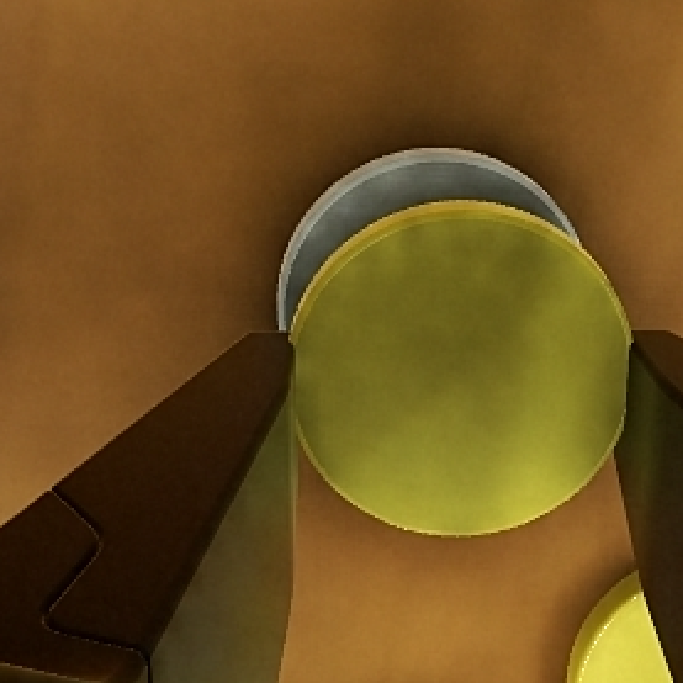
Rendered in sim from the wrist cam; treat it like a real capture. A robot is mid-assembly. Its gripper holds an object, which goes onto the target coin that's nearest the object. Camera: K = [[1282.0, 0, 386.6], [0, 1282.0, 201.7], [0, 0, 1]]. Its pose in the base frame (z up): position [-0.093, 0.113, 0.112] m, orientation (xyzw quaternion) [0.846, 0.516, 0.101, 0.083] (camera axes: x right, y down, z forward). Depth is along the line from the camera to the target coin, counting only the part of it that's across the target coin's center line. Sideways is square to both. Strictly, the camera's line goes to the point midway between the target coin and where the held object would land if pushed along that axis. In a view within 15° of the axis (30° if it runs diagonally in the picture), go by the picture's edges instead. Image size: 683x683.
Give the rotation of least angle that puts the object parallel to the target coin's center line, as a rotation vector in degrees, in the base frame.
[-4, 1, 0]

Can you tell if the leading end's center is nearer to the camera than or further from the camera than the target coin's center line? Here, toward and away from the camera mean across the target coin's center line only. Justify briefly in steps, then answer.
Leading end at [457, 363], target coin at [436, 310]
Gap along the axis ≈ 8.6 mm
Pushed straight on, it lands at [444, 328]
Its miss has a component of 19.3 px further from the camera
Scale that way ≈ 10.5 px/mm
Offset = 19.3 / 10.5 = 1.8 mm
=> further

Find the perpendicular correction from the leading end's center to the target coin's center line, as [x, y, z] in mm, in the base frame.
[-1.8, 0.1, 0.0]

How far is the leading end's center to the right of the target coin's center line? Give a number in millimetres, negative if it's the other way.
0.1

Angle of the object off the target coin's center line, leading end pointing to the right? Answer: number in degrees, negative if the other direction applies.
4

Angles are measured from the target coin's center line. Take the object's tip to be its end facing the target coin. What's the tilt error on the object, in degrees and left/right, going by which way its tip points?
4° right

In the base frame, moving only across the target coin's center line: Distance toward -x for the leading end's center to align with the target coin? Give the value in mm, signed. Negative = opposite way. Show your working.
Move to the right ≈ -0.1 mm, along [0.11, 0.99, 0.00]
Move further from the camera ≈ -1.8 mm, along [0.99, -0.11, 0.00]
x: -0.1 × 0.11 + -1.8 × 0.99 = -1.8 mm
=> 1.8
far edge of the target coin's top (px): [488, 447]
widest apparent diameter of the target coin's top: 318 px
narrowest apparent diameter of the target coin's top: 297 px
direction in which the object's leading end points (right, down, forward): [-0.02, -0.26, 0.96]
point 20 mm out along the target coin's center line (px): [469, 398]
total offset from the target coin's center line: 1.8 mm
